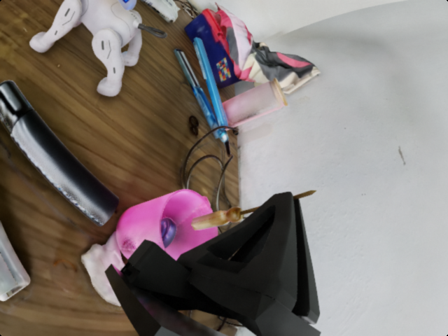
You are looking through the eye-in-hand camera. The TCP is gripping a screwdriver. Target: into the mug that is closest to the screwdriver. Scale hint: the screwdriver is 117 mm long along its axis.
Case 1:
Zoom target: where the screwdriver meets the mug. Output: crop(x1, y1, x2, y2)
crop(110, 150, 270, 310)
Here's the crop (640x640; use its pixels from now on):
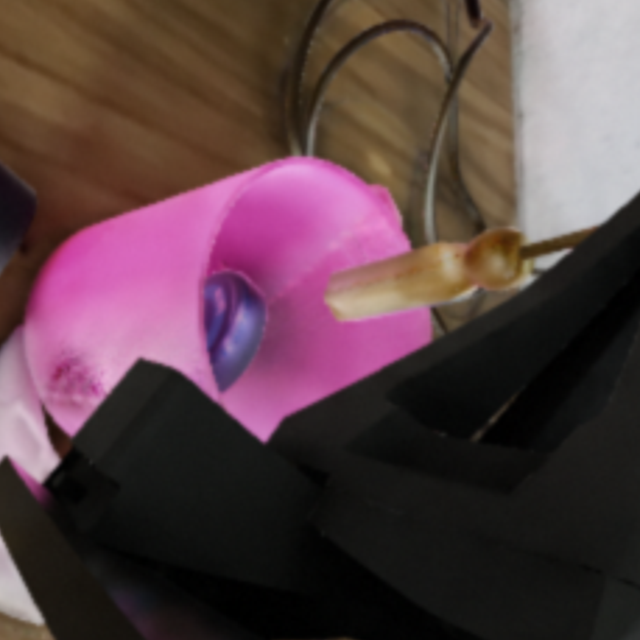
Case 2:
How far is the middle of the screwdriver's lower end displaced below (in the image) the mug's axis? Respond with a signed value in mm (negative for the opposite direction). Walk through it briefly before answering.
Leading end at (338, 297), mug at (332, 322)
Gap along the axis ≈ 3.1 mm
Pushed straight in, it lands at (329, 299)
Its miss has a component of 23.3 px toward the top of the picture
Scale that way ≈ 4.07 px/mm
Offset = 23.3 / 4.07 = 5.7 mm
Answer: -5.7
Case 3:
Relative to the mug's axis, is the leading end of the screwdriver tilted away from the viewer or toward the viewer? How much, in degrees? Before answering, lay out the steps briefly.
If it were straight, the screwdriver would be seen about 49° from end-on
It's seen about 40° from end-on
Its back end leans 49 - 40 = 9° toward the viewer, so its leading end points away from the viewer
Answer: away, 9°
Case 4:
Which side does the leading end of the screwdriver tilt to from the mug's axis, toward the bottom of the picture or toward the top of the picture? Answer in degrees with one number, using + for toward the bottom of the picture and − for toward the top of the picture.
3
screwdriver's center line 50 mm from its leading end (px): (497, 259)
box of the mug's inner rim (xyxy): [204, 164, 427, 484]
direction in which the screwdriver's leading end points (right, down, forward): [-0.73, 0.34, 0.59]
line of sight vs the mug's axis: 48°
